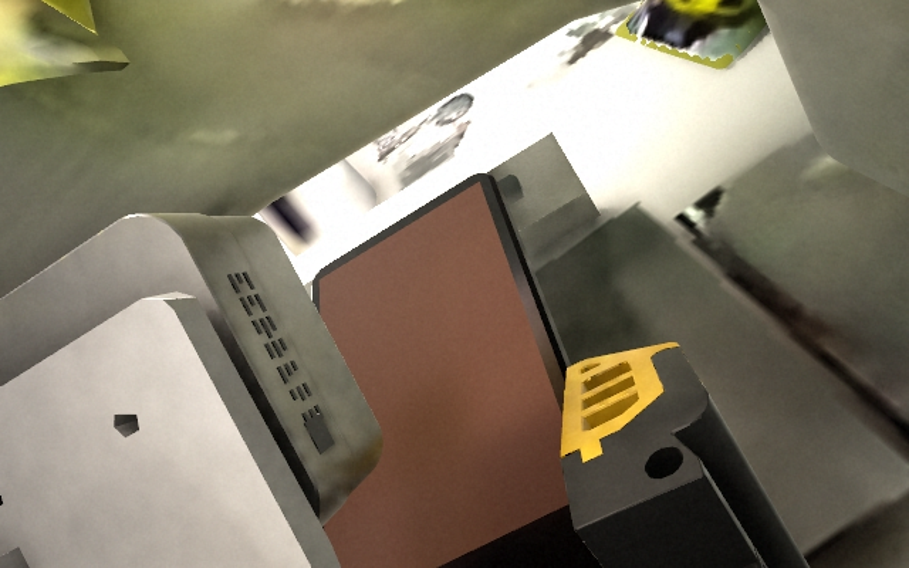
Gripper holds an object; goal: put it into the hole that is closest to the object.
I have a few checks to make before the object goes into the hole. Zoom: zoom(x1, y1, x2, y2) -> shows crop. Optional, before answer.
zoom(130, 8, 690, 568)
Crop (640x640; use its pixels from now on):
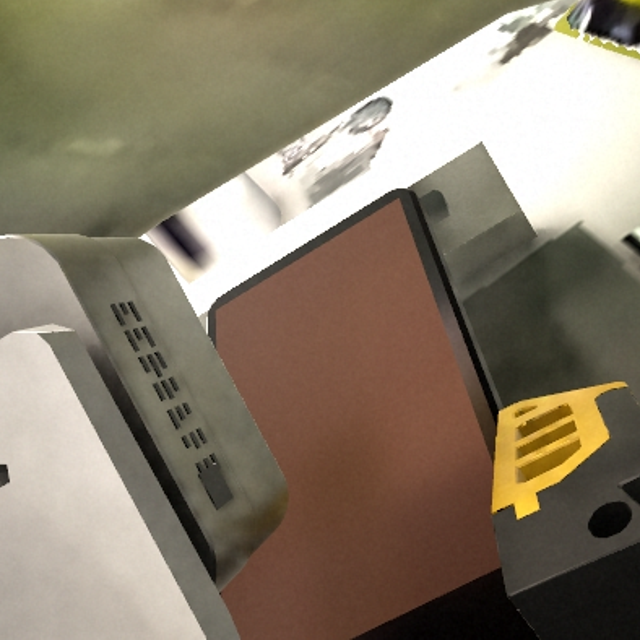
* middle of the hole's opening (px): (339, 264)
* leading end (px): (310, 251)
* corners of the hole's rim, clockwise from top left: (230, 313), (437, 186), (454, 212), (249, 335)
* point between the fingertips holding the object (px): (350, 509)
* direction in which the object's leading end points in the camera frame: [-0.16, -0.62, 0.77]
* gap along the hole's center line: 1.5 mm
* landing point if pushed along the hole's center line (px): (310, 249)
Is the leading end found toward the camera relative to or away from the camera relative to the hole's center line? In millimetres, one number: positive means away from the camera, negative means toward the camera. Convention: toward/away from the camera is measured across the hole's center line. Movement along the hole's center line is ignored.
-5.5
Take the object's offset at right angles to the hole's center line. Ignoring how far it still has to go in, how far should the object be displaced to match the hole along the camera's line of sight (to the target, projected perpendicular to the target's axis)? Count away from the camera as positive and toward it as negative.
+5.5 mm
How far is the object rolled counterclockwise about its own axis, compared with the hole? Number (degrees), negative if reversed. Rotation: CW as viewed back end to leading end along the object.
0.3
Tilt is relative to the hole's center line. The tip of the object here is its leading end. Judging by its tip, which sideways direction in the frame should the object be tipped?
Right
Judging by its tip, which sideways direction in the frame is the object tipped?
Left
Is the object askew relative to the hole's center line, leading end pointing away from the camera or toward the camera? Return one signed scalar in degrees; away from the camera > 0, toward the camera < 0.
-10.6
